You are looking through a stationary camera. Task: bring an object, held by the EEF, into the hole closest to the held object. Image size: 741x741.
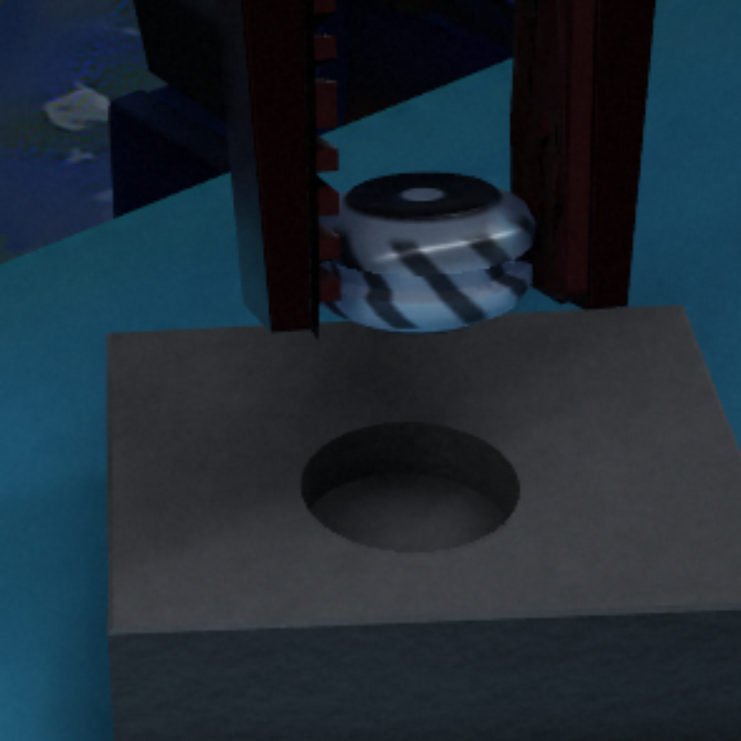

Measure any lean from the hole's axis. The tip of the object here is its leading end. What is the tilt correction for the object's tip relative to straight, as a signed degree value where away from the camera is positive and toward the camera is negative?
+12°

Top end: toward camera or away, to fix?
toward

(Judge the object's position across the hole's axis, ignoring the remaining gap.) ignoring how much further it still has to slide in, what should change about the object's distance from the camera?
make it closer

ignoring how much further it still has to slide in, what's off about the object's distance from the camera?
it's too far

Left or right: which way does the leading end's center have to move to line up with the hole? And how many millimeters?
0.5 mm right

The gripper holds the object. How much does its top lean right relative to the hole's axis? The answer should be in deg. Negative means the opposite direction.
-2

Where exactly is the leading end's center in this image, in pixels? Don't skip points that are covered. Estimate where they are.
[418, 309]

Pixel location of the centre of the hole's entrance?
[409, 484]

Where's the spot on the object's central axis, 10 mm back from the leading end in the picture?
[421, 213]

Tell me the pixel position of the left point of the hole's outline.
[300, 479]

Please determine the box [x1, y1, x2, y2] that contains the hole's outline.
[301, 422, 519, 552]

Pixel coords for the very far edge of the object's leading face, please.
[421, 276]

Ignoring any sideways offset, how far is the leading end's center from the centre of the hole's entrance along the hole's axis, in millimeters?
20.6 mm

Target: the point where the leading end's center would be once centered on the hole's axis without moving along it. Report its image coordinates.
[421, 322]

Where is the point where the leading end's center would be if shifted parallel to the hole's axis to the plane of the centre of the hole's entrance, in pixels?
[406, 471]

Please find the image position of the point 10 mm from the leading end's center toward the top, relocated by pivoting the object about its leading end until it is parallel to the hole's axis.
[424, 221]
